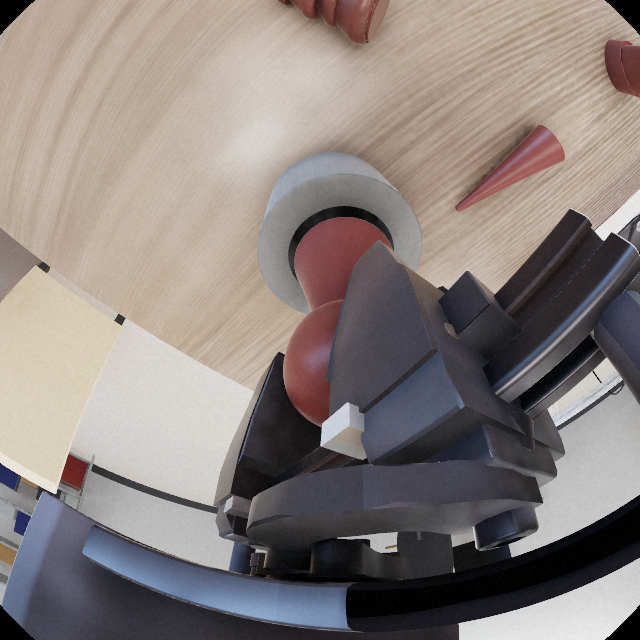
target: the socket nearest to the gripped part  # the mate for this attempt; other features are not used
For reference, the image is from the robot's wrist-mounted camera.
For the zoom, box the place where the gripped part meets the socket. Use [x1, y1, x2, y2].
[240, 130, 460, 350]
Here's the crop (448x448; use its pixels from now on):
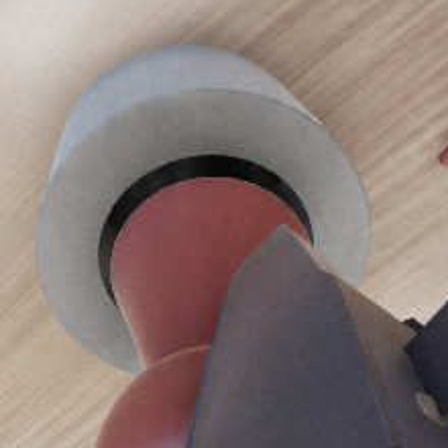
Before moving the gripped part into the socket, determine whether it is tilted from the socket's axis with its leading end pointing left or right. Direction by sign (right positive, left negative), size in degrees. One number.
4
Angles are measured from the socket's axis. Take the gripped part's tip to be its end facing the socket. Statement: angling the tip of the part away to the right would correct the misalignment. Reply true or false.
false
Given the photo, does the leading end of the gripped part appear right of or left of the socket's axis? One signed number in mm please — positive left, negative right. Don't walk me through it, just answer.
-0.4
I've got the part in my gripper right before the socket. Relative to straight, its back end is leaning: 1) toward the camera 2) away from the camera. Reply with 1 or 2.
1
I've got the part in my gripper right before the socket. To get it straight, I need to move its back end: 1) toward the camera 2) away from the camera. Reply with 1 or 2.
2
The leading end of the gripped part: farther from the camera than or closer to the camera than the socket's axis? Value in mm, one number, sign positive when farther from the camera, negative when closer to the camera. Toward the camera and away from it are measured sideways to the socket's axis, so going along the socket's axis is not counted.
0.3
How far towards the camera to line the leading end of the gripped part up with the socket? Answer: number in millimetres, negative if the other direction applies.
0.3
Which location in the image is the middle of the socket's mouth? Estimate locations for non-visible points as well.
[207, 257]
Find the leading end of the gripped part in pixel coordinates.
[212, 268]
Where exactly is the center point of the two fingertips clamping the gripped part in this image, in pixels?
[213, 408]
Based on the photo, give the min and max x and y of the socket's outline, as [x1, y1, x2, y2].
[98, 155, 313, 343]
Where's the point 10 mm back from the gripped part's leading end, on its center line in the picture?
[215, 294]
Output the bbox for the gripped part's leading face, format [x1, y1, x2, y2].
[113, 175, 310, 349]
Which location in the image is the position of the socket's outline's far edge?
[227, 340]
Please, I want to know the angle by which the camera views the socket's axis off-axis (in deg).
30
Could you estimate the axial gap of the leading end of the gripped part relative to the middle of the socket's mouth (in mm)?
4.1
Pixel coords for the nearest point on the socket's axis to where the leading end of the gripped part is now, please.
[210, 268]
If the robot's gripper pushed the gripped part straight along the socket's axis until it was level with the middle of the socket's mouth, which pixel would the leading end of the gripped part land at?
[210, 258]
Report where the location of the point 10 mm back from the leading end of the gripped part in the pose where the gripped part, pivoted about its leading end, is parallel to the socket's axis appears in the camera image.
[219, 296]
